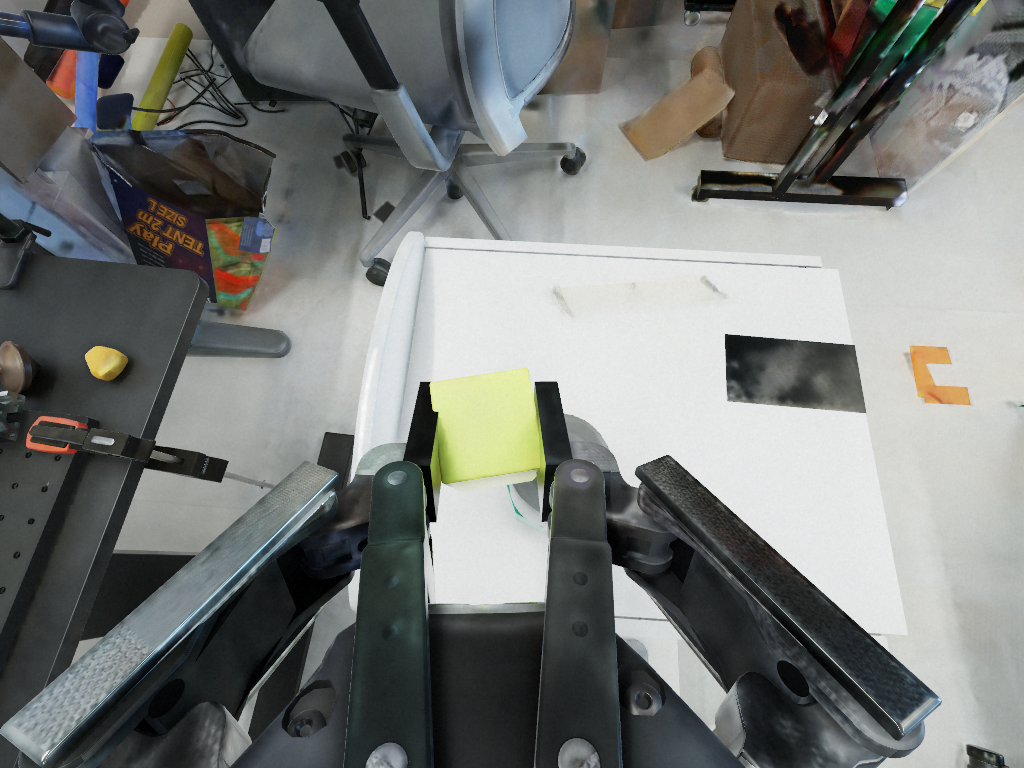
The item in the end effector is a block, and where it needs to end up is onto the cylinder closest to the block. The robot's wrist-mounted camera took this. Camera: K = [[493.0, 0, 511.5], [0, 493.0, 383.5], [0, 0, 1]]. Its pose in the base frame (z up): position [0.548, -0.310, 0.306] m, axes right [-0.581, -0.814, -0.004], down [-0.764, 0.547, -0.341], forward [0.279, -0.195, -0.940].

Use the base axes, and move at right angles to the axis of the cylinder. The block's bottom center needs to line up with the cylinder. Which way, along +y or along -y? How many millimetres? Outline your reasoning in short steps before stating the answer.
Move right ≈ 27.7 mm, along [-0.58, -0.81, 0.00]
Move down in the image ≈ 4.7 mm, along [-0.81, 0.58, 0.00]
y: 27.7 × -0.81 + 4.7 × 0.58 = -19.7 mm
Final answer: 19.7 mm -y
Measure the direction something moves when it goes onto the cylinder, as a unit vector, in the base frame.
[0.00, 0.00, -1.00]
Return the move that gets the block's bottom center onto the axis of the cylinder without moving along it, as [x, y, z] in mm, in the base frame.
[-19.9, -19.9, 0.0]
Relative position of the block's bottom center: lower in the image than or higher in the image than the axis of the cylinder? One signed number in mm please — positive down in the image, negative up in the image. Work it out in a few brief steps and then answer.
Bottom at (491, 449), cylinder at (559, 465)
Gap along the axis ≈ 9.2 mm
Pushed straight on, it lands at (492, 454)
Its miss has a component of 11.2 px up in the image
Scale that way ≈ 2.39 px/mm
Offset = 11.2 / 2.39 = 4.7 mm
Final answer: -4.7
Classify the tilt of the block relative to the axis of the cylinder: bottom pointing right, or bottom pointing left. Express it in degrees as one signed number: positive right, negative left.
-1
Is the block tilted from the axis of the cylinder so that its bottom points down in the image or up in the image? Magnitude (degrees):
5° up
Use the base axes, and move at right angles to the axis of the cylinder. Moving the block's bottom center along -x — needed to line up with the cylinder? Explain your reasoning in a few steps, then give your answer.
Move right ≈ 27.7 mm, along [-0.58, -0.81, 0.00]
Move down in the image ≈ 4.7 mm, along [-0.81, 0.58, 0.00]
x: 27.7 × -0.58 + 4.7 × -0.81 = -19.9 mm
Final answer: yes
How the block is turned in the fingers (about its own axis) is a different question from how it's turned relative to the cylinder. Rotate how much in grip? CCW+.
-8°
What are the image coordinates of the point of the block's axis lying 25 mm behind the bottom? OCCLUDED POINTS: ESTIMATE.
(489, 440)
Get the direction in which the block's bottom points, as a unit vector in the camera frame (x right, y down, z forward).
[-0.01, 0.25, 0.97]
